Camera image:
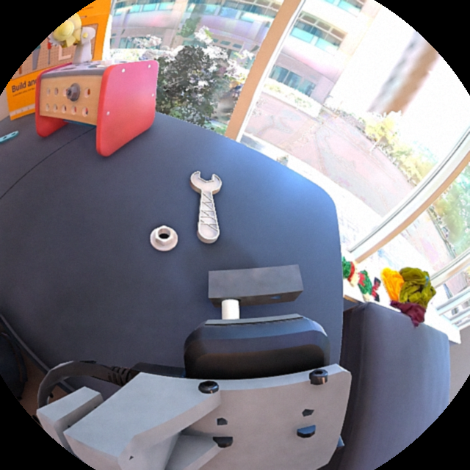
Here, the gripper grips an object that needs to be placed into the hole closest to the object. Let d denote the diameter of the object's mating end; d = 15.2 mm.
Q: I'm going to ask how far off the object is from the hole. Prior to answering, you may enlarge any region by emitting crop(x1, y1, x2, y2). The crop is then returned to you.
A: crop(190, 260, 290, 360)
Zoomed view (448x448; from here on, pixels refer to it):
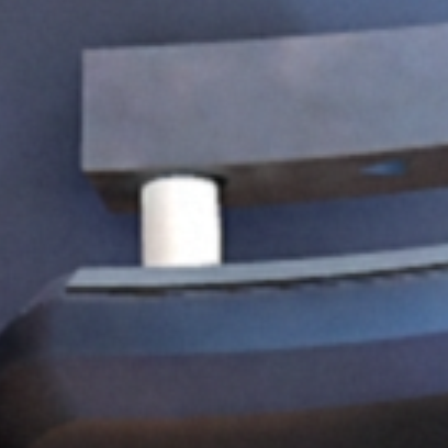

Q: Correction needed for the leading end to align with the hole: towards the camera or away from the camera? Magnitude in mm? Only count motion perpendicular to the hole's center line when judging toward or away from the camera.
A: Unclear from this view: probably between 1.0 mm away and 13.0 mm away. A closer look or another angle would help.

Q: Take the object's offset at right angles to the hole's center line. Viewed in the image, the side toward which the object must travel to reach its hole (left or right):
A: Right

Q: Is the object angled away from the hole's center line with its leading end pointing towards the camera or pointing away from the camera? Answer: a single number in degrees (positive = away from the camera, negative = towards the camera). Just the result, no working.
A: 0
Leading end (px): (179, 185)
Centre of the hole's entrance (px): (189, 183)
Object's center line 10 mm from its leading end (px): (180, 233)
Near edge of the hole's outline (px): (189, 172)
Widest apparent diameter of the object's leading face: 75 px
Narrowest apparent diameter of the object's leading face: 19 px
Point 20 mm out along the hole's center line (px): (193, 276)
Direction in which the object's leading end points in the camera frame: [-0.04, -0.82, 0.58]
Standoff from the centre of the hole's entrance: 1.7 mm
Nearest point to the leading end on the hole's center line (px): (189, 191)
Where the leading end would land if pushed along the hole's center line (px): (178, 177)
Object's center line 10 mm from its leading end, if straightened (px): (181, 232)
